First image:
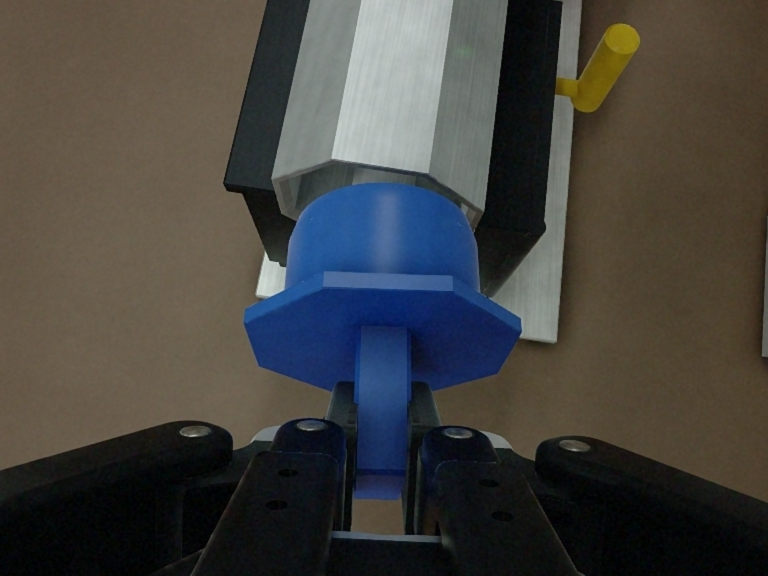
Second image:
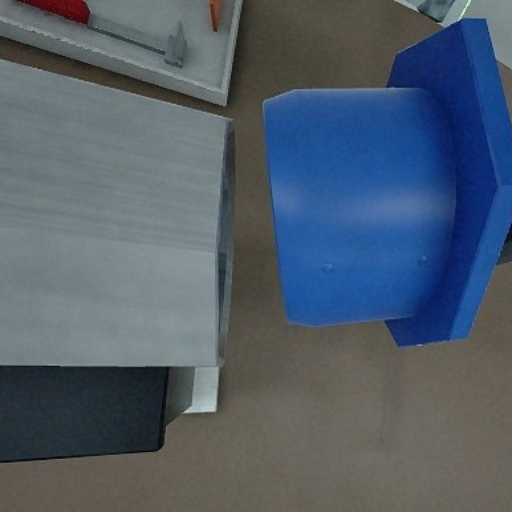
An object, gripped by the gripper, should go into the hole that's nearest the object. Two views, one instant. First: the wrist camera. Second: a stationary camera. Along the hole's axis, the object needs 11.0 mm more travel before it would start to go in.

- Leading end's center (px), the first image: x=383, y=234
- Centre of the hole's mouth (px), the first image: x=376, y=213
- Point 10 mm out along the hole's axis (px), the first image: x=370, y=245
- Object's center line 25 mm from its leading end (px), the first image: x=381, y=320
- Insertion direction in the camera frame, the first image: [0.15, -0.95, 0.28]
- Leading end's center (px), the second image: x=277, y=225
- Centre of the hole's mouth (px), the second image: x=228, y=253
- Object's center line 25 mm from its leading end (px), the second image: x=381, y=219
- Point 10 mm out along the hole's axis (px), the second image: x=267, y=258
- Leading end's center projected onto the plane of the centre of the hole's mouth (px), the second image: x=227, y=218
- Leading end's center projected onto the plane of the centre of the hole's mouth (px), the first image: x=389, y=197
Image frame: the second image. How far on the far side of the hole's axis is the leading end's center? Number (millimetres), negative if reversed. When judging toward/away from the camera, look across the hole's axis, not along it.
-9.8
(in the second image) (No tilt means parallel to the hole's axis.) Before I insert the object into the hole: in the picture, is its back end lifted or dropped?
Lifted
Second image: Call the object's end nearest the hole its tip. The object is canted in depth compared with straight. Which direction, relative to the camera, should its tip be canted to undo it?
Toward the camera
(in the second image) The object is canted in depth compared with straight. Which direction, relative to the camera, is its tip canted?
Away from the camera
